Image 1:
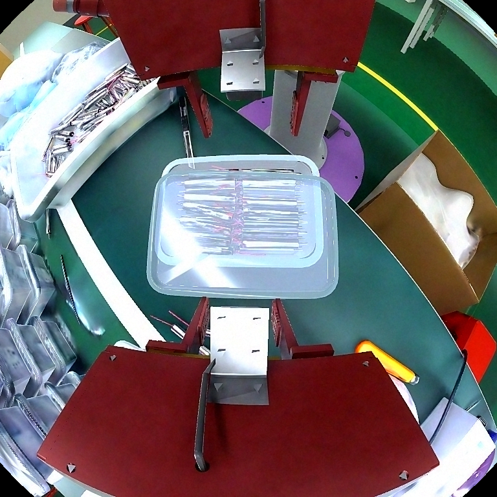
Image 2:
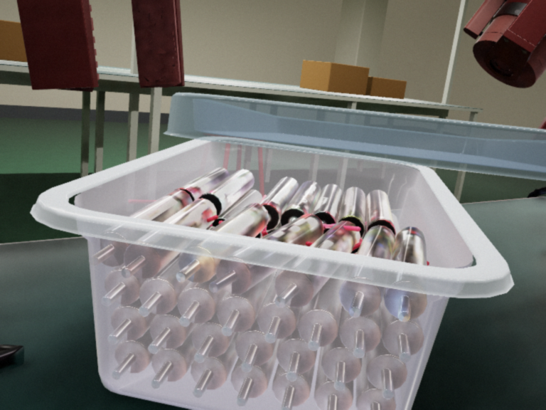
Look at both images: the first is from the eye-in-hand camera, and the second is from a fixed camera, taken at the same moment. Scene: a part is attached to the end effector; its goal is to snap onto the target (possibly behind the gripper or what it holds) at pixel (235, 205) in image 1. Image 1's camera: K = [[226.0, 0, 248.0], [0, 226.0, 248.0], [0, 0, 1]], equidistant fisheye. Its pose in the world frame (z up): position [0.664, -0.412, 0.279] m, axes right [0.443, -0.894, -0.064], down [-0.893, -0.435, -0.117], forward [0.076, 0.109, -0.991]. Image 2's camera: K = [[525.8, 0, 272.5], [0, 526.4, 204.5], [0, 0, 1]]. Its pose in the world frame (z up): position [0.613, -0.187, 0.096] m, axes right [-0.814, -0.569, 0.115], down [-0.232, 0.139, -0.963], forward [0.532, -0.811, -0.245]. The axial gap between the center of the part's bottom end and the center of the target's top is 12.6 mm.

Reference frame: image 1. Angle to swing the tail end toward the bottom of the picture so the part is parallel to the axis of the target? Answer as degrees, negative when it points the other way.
1
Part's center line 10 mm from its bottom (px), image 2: (386, 125)
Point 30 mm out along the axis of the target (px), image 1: (232, 195)
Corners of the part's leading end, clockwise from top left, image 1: (159, 175), (330, 180), (335, 298), (148, 293)
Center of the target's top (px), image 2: (296, 176)
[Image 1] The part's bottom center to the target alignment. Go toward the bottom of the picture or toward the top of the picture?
Up
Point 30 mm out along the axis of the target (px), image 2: (307, 96)
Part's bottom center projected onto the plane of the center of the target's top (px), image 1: (244, 235)
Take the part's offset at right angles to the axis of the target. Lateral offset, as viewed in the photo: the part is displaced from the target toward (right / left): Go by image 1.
Right
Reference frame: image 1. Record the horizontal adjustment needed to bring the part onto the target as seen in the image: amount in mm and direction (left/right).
9.3 mm left
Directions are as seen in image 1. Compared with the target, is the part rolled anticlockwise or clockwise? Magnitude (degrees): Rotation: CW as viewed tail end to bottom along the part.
0°
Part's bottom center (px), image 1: (243, 233)
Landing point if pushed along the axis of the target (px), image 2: (377, 183)
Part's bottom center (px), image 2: (382, 151)
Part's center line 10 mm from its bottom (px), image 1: (244, 230)
